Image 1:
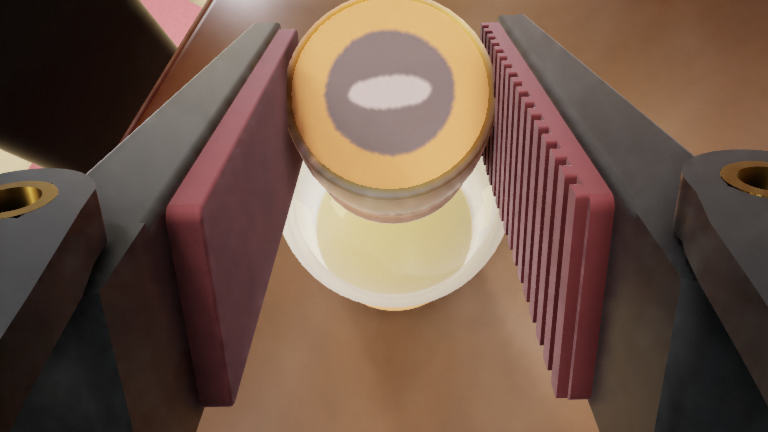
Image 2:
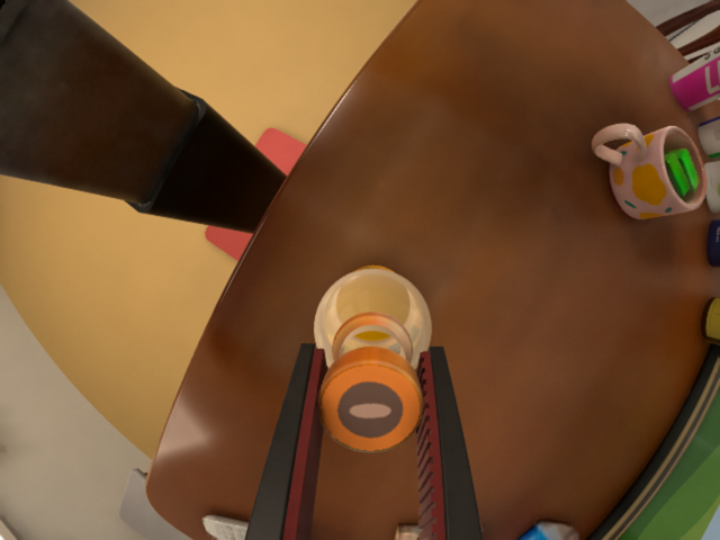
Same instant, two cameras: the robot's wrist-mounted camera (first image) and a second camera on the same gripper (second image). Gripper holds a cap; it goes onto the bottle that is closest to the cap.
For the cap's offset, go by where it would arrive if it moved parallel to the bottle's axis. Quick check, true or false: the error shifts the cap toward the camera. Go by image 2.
False

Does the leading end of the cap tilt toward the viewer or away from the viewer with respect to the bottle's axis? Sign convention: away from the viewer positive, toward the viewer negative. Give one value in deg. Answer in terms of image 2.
-1
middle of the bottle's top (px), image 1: (392, 136)
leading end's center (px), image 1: (391, 117)
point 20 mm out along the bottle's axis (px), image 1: (391, 107)
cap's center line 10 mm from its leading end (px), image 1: (390, 99)
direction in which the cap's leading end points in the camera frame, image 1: [0.03, 0.13, 0.99]
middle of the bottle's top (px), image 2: (372, 355)
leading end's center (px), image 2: (371, 392)
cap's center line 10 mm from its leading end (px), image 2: (370, 405)
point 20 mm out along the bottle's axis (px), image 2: (372, 371)
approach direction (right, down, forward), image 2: [0.04, -0.04, 1.00]
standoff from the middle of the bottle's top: 28.8 mm
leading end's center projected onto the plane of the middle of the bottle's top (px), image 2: (371, 364)
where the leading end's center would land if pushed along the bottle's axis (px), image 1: (391, 156)

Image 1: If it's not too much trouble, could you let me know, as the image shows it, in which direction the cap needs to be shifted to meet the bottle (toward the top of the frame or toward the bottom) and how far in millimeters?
Toward the top of the frame, 4.3 mm

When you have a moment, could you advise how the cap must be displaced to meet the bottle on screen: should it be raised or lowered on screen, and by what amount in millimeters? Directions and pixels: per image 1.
Raised, 4.3 mm
